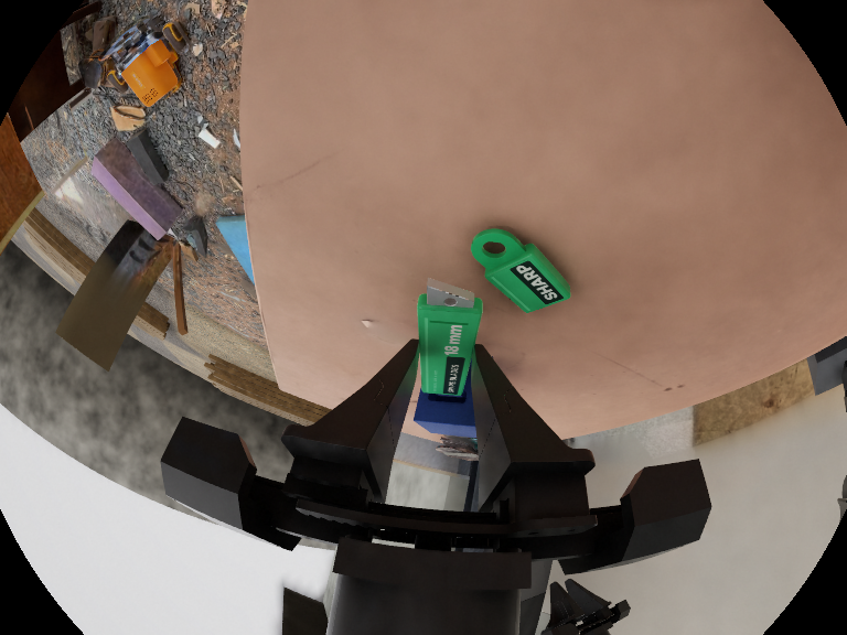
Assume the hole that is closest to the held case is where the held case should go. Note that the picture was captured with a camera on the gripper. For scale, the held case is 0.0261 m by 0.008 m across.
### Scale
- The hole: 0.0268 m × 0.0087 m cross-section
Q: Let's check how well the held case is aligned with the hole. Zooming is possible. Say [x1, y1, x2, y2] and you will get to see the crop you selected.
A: [330, 280, 520, 470]
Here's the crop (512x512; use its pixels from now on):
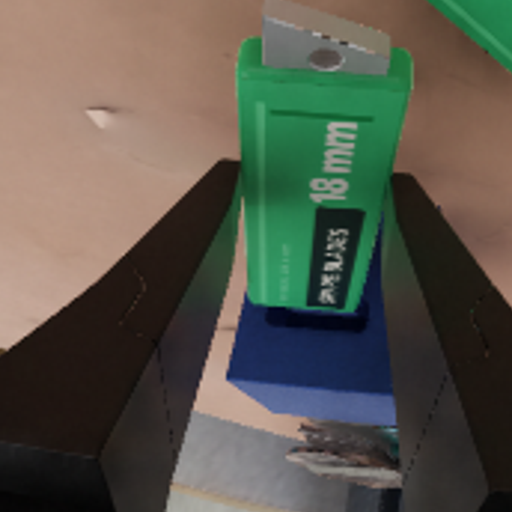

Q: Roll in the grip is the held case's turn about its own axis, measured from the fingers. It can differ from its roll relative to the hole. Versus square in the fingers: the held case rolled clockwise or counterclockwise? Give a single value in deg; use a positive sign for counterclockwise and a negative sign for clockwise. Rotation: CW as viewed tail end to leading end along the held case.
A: 0

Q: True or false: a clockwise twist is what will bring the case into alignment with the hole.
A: True

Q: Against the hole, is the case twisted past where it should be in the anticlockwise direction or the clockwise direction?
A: anticlockwise

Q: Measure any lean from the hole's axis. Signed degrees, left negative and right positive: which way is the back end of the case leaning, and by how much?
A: +20°

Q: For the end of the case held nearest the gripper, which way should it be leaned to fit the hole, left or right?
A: left

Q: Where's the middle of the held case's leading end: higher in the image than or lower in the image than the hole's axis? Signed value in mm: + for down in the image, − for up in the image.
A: -0.4
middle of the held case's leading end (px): (303, 295)
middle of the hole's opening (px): (316, 312)
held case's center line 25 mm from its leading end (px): (308, 251)
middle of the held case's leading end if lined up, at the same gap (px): (302, 296)
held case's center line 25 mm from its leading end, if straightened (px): (266, 252)
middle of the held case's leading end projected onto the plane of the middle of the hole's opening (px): (317, 311)
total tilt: 20 degrees
